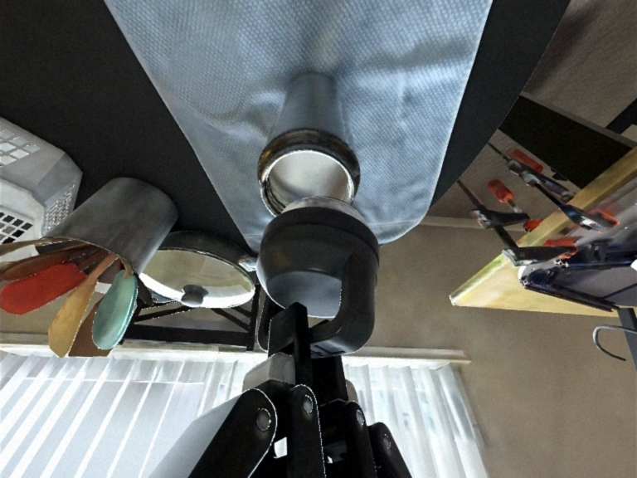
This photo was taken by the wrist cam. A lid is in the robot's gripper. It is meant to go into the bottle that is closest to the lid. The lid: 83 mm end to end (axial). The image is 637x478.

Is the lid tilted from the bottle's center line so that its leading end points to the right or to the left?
Right
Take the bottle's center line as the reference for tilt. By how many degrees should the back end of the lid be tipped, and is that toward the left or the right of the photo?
6°, toward the right.
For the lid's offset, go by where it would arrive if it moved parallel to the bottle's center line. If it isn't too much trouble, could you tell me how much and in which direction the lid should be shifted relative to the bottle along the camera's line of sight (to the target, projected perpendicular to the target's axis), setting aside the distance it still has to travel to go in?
14 mm toward the camera
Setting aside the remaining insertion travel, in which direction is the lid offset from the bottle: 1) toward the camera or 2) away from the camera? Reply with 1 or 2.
2
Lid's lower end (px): (322, 233)
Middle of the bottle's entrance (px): (307, 195)
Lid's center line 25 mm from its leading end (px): (318, 260)
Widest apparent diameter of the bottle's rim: 91 px
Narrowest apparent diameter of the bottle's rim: 75 px
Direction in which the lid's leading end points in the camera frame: [0.12, -0.73, 0.67]
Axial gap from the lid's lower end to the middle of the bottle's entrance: 27 mm
